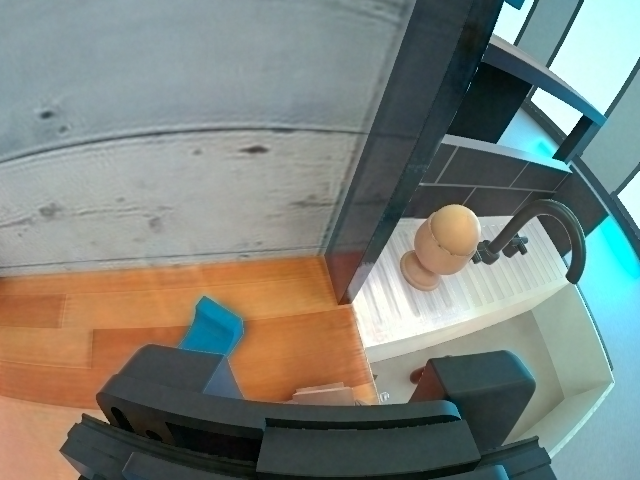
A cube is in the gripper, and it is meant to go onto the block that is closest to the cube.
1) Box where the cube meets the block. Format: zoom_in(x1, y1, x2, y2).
zoom_in(270, 350, 370, 450)
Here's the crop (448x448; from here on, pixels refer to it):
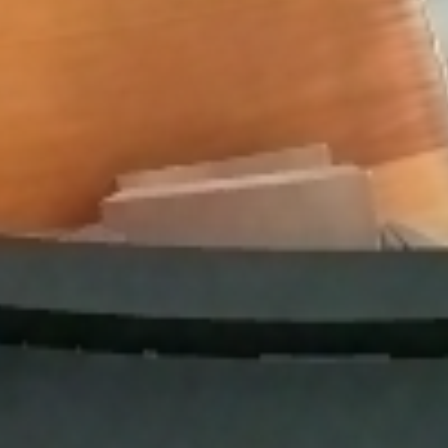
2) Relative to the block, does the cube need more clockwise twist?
No.
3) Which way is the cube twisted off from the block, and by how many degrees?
Clockwise, 3°
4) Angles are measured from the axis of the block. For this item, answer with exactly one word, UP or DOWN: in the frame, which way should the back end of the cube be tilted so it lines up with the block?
UP
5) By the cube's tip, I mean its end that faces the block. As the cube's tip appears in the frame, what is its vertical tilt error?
Tip tilted up
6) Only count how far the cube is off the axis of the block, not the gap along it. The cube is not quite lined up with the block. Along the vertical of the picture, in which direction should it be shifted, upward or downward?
Upward
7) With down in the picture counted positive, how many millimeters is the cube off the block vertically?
3.8 mm
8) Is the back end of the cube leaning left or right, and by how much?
Left, 13°
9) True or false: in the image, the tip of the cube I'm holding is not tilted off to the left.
True
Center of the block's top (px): x=242, y=260
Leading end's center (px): x=252, y=284
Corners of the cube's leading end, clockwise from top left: x=126, y=188, x=353, y=163, x=380, y=373, x=150, y=398
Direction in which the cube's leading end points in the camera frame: [0.03, 0.46, 0.89]
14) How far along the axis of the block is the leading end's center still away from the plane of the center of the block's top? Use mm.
Can't tell exactly from nearly end-on: probably 0 to 13 mm. A look from the side would settle it.
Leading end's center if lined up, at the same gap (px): x=255, y=256
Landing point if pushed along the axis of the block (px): x=239, y=286
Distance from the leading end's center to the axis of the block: 3.8 mm
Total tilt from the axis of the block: 16°
